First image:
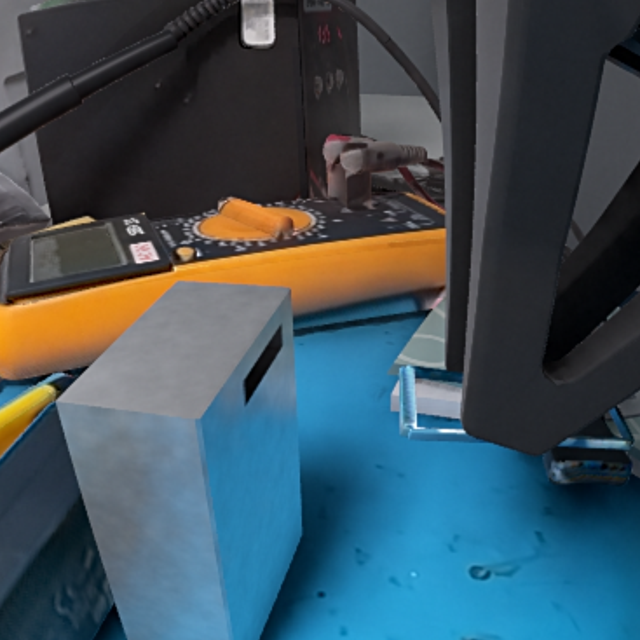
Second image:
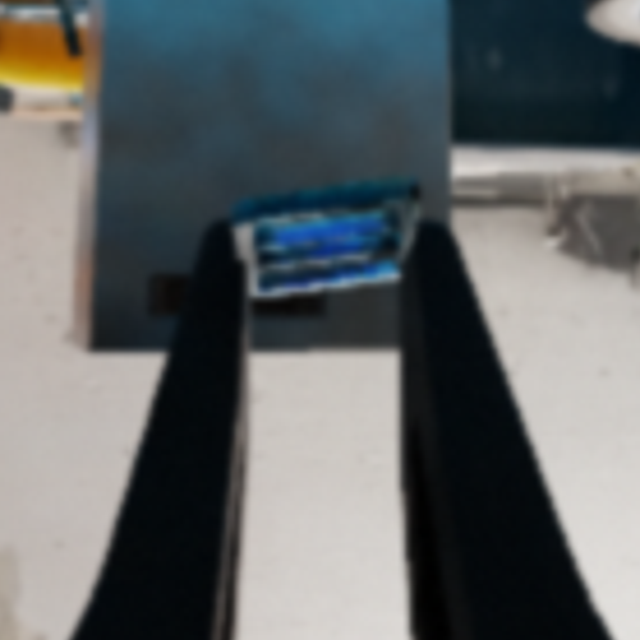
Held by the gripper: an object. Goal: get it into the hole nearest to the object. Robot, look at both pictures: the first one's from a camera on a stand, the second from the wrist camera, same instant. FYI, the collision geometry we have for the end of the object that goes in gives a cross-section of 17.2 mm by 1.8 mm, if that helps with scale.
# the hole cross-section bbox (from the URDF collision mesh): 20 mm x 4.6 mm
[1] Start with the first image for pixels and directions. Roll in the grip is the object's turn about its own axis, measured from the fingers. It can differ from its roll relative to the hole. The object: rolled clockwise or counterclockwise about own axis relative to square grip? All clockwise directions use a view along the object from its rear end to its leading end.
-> counterclockwise
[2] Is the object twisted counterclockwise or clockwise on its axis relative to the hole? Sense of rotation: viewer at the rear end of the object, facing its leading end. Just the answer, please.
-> counterclockwise
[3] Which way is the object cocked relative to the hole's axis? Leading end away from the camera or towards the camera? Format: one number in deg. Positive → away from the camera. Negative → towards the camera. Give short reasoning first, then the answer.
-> If it were straight, the object would be seen about 84° from end-on
It's seen about 97° from end-on
Its rear end leans 97 - 84 = 13° away from the camera, so its leading end points towards the camera
Answer: -13
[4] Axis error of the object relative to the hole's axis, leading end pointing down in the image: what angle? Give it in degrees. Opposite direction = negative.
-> -1
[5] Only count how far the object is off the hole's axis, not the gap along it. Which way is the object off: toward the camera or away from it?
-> Toward the camera, 2.4 mm.
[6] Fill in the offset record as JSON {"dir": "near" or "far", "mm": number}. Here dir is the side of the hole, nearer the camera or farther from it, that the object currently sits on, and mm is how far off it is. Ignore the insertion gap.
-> {"dir": "near", "mm": 2.4}
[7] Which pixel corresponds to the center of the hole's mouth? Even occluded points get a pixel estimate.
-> (264, 362)
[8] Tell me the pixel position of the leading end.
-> (400, 399)
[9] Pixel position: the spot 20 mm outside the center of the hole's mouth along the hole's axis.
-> (380, 375)
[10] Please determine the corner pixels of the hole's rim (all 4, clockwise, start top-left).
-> (280, 324), (282, 346), (246, 404), (244, 380)
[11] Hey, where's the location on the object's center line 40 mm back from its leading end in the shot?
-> (625, 433)
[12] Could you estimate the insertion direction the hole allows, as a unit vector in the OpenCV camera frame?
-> [-0.94, -0.14, 0.30]
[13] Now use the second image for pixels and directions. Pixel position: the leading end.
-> (325, 279)
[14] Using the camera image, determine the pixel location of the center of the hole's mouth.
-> (239, 296)
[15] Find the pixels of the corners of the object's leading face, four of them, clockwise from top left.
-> (242, 280), (404, 260), (407, 277), (244, 298)
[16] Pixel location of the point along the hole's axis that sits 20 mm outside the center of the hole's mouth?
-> (279, 296)
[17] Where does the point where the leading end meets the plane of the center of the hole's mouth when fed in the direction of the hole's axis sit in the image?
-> (271, 281)
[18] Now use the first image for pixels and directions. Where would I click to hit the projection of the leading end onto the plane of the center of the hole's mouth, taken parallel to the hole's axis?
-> (258, 382)
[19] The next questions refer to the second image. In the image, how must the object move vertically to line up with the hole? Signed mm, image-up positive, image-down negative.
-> -1.7 mm
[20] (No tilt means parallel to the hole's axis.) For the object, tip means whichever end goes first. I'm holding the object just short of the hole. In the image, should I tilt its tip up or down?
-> Up
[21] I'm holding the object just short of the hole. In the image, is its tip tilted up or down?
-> Down
